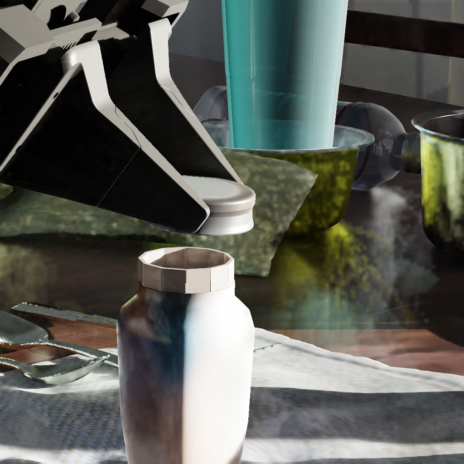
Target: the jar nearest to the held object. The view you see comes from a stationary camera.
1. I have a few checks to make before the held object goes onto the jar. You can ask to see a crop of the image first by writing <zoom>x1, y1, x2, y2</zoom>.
<zoom>90, 150, 270, 330</zoom>
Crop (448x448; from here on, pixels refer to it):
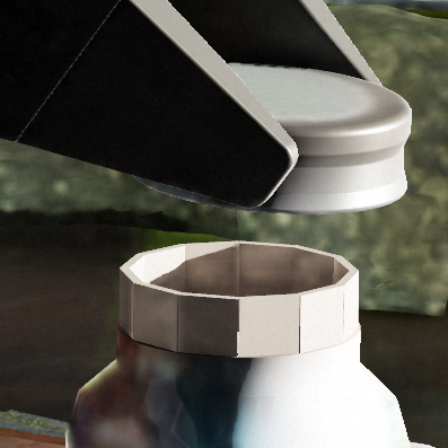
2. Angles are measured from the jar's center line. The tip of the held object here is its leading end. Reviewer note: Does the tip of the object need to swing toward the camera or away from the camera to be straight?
The tip needs to swing 2° toward the camera.
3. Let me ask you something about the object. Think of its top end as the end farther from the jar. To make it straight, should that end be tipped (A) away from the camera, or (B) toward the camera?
A
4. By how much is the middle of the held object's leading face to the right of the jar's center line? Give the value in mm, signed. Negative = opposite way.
3.9
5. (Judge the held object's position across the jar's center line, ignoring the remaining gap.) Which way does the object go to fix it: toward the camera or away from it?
Away from the camera, 2.5 mm.
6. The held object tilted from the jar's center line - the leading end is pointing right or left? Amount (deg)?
4° left
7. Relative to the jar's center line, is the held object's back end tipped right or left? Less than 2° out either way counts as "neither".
right
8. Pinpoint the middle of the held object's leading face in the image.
(266, 177)
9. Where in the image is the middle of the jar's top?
(239, 269)
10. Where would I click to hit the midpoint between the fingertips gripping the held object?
(324, 153)
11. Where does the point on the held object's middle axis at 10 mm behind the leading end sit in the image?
(272, 113)
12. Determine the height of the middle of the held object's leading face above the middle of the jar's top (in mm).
14.8
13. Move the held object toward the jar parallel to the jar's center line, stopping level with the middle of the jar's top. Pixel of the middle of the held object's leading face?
(265, 273)
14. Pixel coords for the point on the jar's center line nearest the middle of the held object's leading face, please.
(240, 173)
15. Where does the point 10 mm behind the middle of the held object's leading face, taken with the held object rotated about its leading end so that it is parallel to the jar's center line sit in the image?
(267, 112)
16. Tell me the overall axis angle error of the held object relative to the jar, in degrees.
4
